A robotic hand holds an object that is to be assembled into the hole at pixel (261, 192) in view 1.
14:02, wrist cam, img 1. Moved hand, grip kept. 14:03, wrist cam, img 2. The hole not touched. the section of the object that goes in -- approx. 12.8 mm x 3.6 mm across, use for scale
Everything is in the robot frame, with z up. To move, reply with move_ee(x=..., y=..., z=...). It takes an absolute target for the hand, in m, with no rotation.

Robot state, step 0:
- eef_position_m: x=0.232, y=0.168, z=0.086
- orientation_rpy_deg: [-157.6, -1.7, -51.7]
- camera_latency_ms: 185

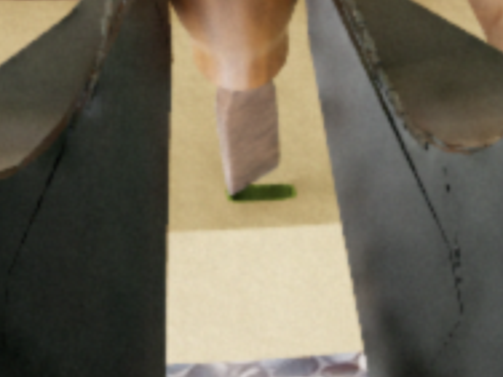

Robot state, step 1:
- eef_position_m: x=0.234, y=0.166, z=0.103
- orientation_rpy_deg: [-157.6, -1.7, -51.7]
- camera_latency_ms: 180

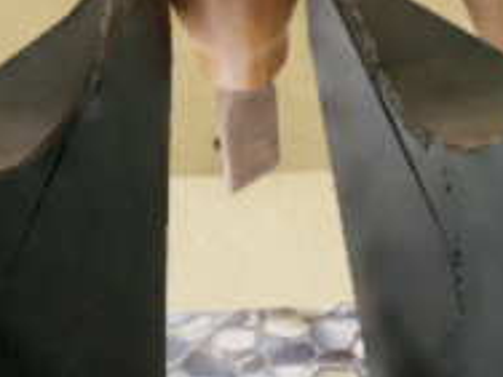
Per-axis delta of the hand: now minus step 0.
x=0.002, y=-0.002, z=0.017
